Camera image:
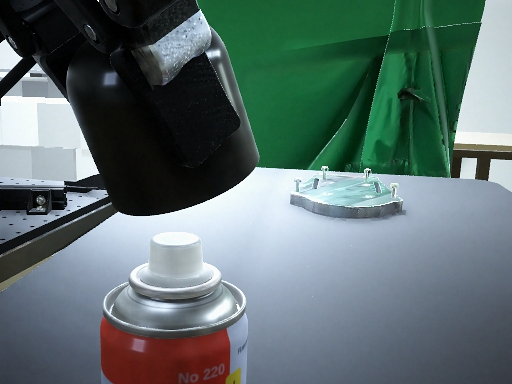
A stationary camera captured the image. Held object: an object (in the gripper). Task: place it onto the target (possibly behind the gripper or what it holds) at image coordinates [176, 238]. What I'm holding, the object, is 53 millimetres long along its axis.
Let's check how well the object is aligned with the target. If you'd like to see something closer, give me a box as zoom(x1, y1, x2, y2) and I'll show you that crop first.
zoom(60, 40, 310, 290)
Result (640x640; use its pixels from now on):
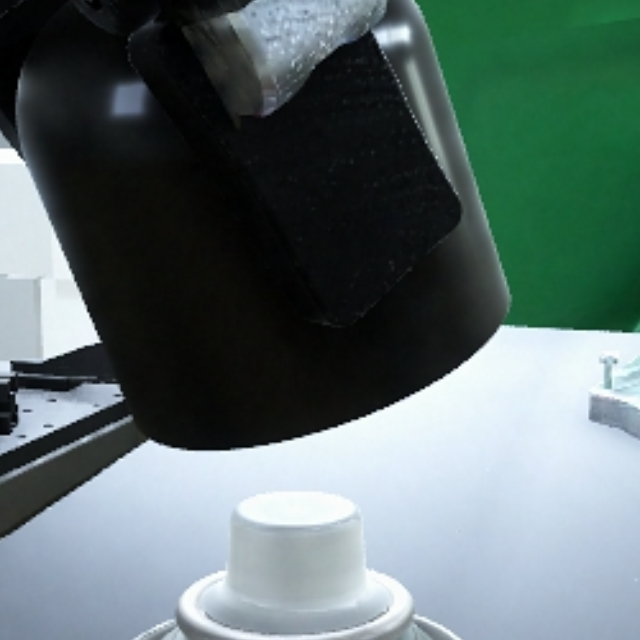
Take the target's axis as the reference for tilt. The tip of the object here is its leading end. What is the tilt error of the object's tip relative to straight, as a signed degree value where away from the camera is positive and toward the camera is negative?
+11°
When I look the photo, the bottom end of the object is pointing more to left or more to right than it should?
right
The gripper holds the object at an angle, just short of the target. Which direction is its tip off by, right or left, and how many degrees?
Right, 19 degrees
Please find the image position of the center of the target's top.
[297, 507]
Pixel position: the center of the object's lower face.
[322, 350]
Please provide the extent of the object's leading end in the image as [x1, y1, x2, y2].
[133, 265, 511, 451]
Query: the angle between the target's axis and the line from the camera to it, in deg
73°
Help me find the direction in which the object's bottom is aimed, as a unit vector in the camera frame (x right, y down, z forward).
[0.27, 0.87, 0.41]
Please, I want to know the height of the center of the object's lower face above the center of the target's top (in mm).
21.7 mm
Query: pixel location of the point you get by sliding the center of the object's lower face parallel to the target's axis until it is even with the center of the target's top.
[320, 506]
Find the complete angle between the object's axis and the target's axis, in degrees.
22°
